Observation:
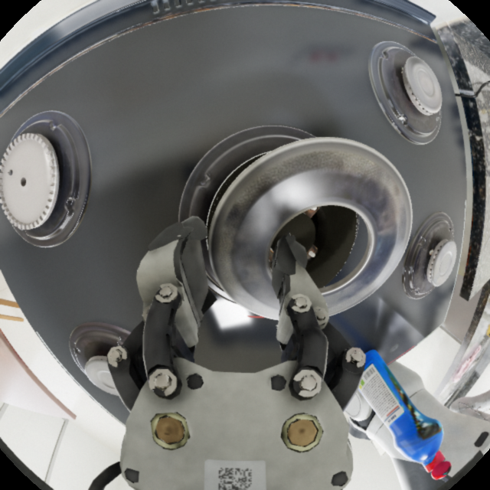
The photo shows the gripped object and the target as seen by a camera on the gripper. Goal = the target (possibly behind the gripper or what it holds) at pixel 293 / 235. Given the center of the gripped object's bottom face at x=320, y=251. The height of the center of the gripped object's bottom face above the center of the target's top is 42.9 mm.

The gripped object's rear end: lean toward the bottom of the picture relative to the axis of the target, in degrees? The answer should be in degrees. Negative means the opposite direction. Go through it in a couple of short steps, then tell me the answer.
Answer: Leading end at x=320, y=251
10 mm back along its center line: x=325, y=261
If it were straight, that would be at x=328, y=257
The difference has a component of 4.5 px toward the bottom of the picture
At about 1.61 px/mm, that's 4.5 / 1.61 = 2.8 mm
Its rear end leans asin(2.8 / 10) = 16° that way, so its leading end points toward the top of the picture
So: +16

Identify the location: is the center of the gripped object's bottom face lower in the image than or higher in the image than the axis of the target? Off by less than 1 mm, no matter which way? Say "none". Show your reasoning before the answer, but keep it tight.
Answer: Leading end at x=320, y=251, target at x=293, y=235
Gap along the axis ≈ 42.9 mm
Pushed straight on, it lands at x=296, y=233
Its miss has a component of 2.3 px toward the top of the picture
Scale that way ≈ 1.22 px/mm
Offset = 2.3 / 1.22 = 1.9 mm
So: higher

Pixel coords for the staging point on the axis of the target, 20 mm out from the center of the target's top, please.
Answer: x=303, y=243

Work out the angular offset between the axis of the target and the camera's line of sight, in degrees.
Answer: 26

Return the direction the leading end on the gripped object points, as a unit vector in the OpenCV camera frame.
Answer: [-0.02, -0.56, 0.83]
